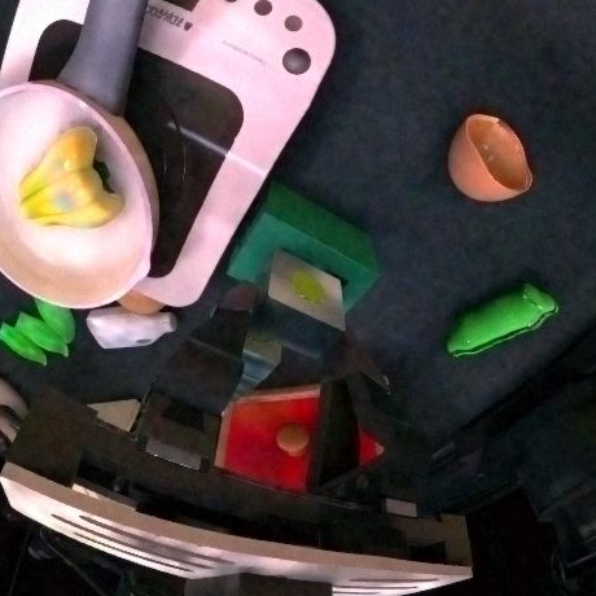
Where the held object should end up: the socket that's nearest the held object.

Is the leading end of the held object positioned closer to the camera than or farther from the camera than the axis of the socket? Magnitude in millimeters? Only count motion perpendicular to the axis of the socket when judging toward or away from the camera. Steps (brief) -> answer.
Leading end at (297, 279), socket at (305, 280)
Gap along the axis ≈ 2.7 mm
Pushed straight in, it lands at (297, 275)
Its miss has a component of 4.2 px closer to the camera
Scale that way ≈ 1.59 px/mm
Offset = 4.2 / 1.59 = 2.6 mm
Answer: Closer, 2.6 mm
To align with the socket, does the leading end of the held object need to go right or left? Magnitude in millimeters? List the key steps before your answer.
Leading end at (297, 279), socket at (305, 280)
Gap along the axis ≈ 2.7 mm
Pushed straight in, it lands at (297, 275)
Its miss has a component of 7.7 px left
Scale that way ≈ 1.97 px/mm
Offset = 7.7 / 1.97 = 3.9 mm
Answer: Right, 3.9 mm
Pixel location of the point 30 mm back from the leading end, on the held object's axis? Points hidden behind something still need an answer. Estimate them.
(295, 319)
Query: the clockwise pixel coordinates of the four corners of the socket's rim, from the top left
(283, 246), (349, 281), (324, 310), (260, 279)
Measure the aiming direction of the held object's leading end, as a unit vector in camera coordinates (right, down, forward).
[0.01, -0.59, 0.81]
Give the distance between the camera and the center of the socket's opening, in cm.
19.5 cm
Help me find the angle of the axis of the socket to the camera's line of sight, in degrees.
36°
